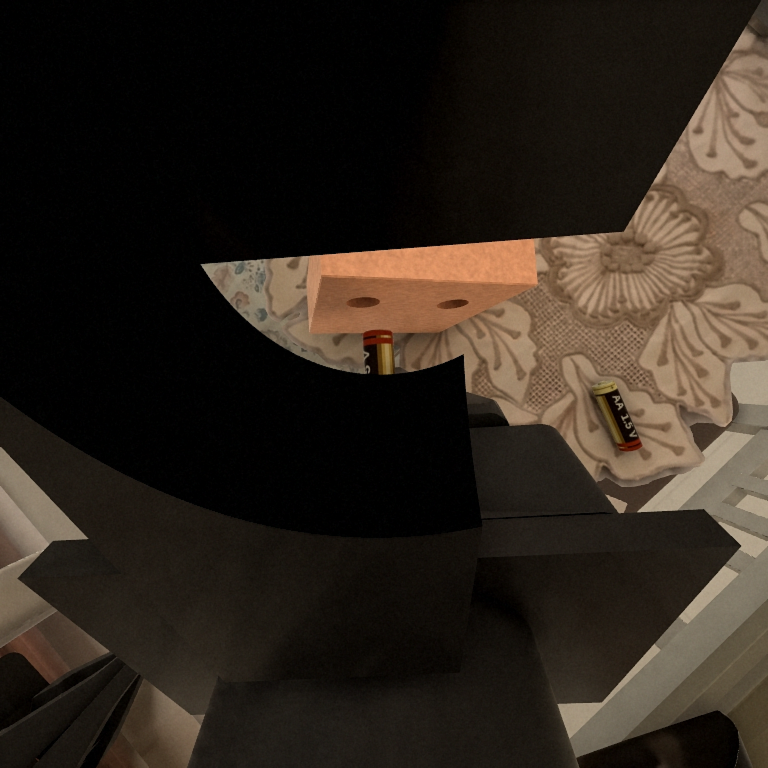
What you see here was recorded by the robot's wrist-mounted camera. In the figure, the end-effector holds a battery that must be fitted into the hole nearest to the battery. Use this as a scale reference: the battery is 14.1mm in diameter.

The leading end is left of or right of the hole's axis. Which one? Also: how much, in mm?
right, 5.8 mm
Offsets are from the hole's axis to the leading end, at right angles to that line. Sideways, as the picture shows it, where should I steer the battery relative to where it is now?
Further left
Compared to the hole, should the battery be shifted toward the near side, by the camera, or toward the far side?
Toward the far side, 2.9 mm.
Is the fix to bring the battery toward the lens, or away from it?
Away from the lens, 2.9 mm.
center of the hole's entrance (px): [363, 302]
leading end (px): [377, 331]
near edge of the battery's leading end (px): [377, 328]
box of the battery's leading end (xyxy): [362, 328, 392, 334]
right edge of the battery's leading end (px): [392, 330]
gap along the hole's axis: 14.8 mm
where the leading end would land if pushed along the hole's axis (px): [375, 300]
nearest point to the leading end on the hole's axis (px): [365, 333]
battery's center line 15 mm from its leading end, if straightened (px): [379, 364]
